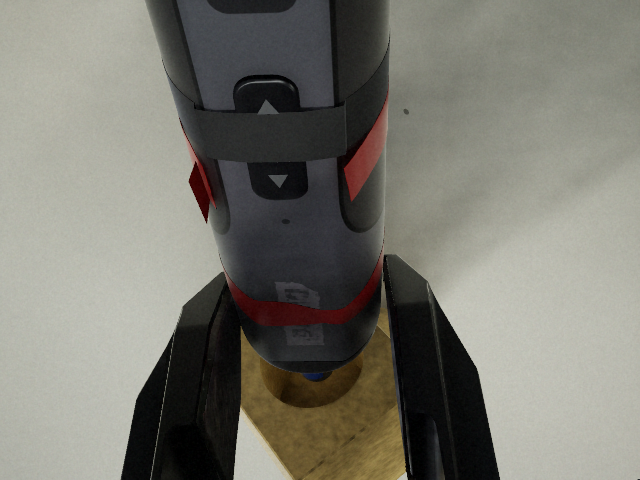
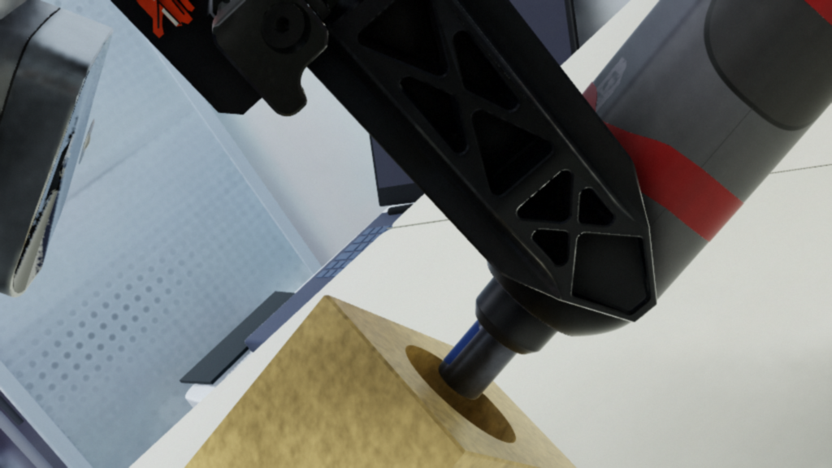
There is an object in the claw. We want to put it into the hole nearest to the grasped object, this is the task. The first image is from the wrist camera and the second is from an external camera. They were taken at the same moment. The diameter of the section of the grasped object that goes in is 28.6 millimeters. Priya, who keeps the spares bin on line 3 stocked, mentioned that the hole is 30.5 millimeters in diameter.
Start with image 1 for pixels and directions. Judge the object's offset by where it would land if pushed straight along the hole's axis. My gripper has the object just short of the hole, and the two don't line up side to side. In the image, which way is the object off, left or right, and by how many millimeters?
Right, 0.9 mm
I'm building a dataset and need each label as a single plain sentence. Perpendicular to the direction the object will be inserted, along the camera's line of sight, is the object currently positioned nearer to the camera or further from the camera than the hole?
It is positioned nearer to the camera.
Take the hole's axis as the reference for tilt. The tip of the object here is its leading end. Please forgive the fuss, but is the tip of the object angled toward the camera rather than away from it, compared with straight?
No
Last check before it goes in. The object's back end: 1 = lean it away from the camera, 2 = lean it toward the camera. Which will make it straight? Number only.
1
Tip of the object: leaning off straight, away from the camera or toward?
Away
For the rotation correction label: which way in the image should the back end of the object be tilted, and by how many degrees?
Left, 6°
